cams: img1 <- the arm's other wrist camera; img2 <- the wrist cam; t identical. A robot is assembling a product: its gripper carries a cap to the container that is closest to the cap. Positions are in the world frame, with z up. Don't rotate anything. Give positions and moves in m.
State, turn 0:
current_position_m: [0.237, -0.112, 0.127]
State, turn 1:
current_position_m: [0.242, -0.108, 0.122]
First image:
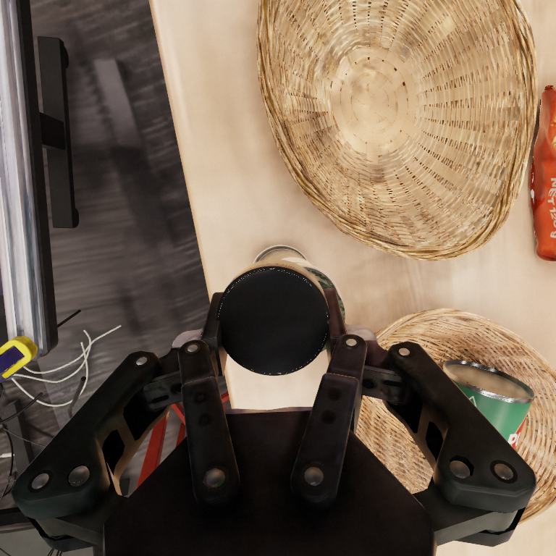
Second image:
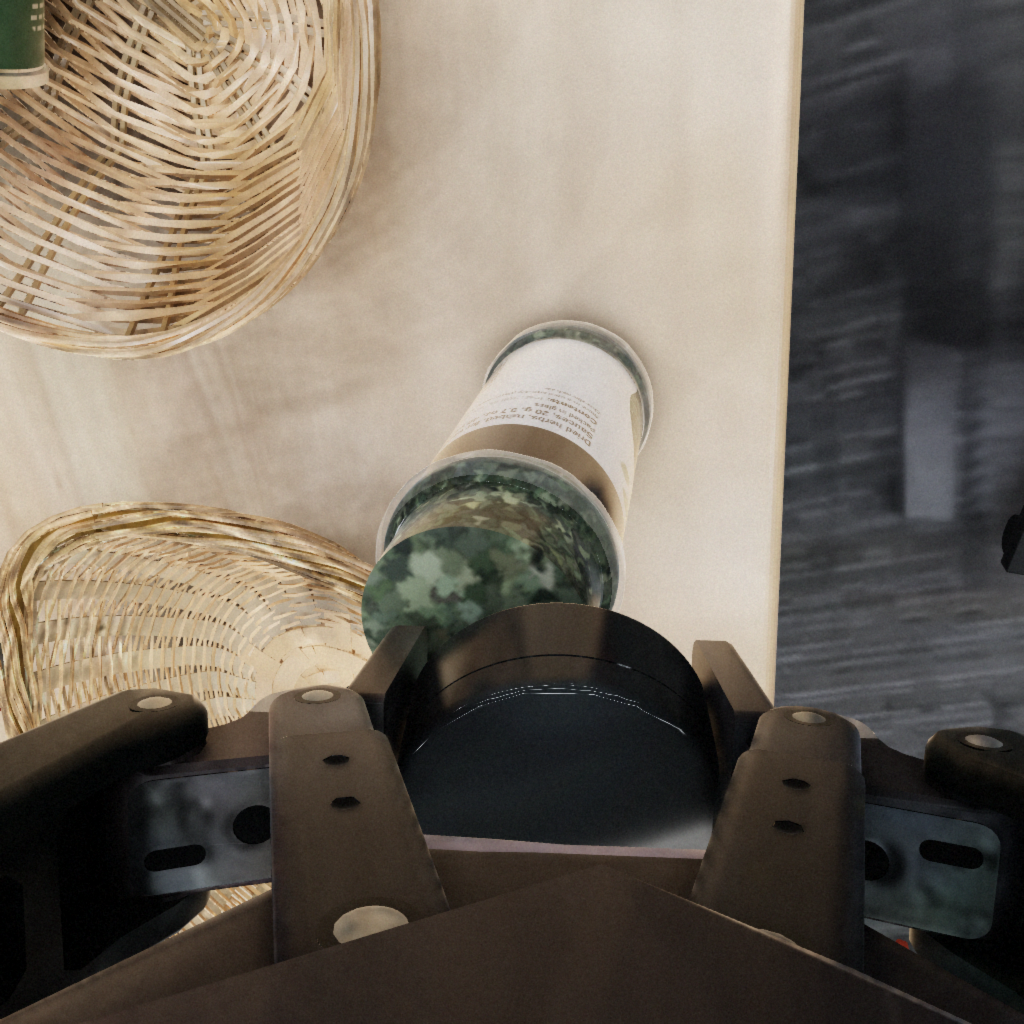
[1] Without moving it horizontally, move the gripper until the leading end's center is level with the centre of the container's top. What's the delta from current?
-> [0.000, 0.000, -0.011]
